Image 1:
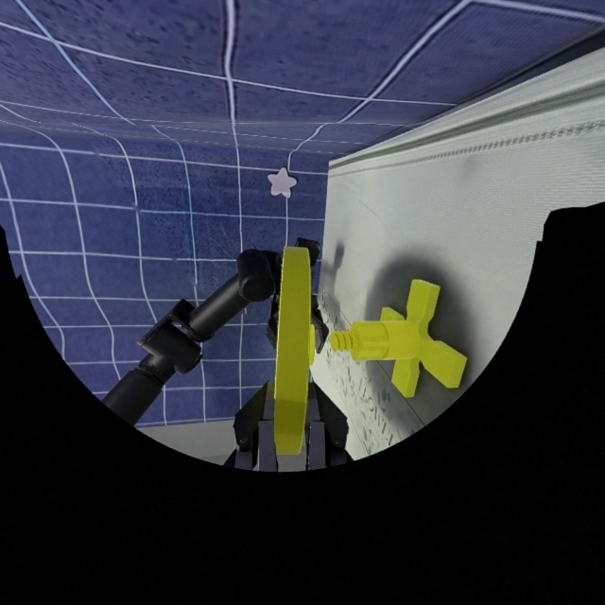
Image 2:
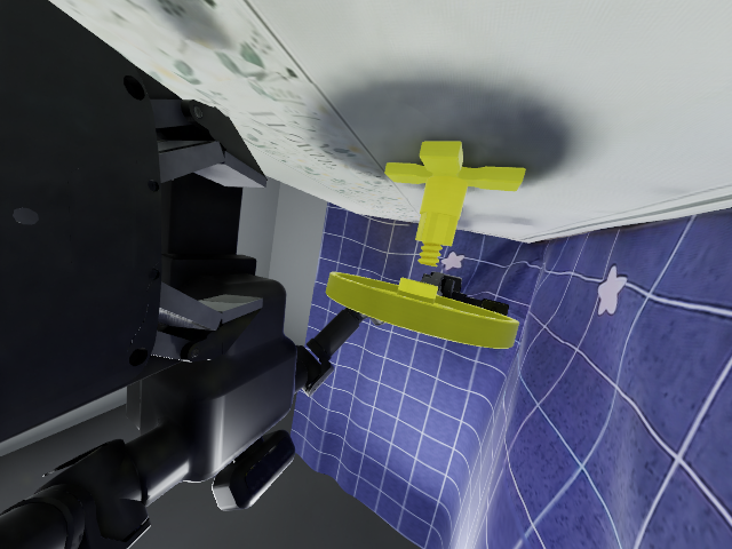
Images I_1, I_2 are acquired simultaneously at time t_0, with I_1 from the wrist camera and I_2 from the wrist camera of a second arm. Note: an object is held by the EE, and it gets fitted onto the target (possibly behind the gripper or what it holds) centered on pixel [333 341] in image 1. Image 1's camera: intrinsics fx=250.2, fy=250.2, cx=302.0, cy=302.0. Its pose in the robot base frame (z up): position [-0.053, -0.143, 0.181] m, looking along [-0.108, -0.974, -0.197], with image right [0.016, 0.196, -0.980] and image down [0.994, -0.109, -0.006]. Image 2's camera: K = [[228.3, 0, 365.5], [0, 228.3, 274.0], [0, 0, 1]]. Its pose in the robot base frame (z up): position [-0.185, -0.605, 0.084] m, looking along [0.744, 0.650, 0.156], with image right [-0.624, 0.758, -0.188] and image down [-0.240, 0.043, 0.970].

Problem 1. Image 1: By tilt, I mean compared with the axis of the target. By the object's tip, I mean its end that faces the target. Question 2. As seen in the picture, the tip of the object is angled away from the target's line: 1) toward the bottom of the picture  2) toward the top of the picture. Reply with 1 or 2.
1
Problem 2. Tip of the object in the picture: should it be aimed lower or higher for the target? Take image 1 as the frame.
higher
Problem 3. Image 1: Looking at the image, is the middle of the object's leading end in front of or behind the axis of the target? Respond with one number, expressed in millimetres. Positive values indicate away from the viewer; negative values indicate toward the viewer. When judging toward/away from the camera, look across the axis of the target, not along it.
+5.2
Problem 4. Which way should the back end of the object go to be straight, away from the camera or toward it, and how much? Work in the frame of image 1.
Toward the camera, 7.0 degrees.
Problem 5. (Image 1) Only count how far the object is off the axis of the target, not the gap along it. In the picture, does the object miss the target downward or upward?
It misses downward in the picture.
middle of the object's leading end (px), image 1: (312, 344)
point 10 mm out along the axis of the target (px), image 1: (323, 341)
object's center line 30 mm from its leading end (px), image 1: (283, 343)
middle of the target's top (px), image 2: (428, 264)
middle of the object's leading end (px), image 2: (419, 281)
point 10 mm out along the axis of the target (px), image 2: (426, 273)
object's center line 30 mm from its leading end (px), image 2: (412, 308)
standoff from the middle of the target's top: 20.3 mm
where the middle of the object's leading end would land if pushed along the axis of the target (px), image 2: (423, 263)
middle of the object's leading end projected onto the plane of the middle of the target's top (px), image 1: (331, 344)
